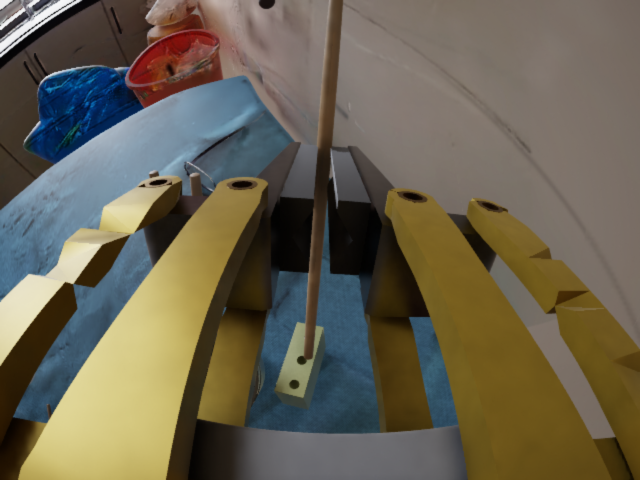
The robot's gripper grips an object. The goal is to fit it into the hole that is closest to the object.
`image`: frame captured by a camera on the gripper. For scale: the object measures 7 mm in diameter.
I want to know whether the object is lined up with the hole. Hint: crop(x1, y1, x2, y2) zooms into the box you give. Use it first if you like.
crop(260, 310, 360, 410)
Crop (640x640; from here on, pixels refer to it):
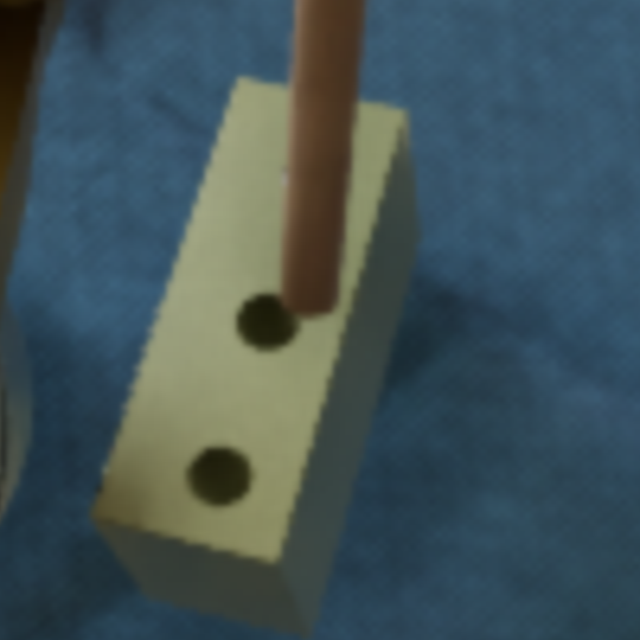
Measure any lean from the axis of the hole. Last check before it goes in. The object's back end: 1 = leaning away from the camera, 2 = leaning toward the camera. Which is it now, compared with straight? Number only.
1
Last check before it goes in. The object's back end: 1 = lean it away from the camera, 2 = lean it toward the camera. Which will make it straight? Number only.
2
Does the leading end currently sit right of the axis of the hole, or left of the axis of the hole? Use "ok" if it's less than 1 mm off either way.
right
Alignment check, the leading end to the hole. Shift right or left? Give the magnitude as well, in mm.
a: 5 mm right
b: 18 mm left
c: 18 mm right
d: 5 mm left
d
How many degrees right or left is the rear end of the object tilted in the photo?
10° right.
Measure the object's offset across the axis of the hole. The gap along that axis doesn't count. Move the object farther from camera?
Yes
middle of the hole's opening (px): (267, 321)
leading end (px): (309, 296)
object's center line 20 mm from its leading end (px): (316, 190)
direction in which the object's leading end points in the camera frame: [-0.07, 0.84, 0.53]
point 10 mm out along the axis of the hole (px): (257, 288)
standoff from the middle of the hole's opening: 9 mm
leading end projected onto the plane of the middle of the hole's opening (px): (316, 325)
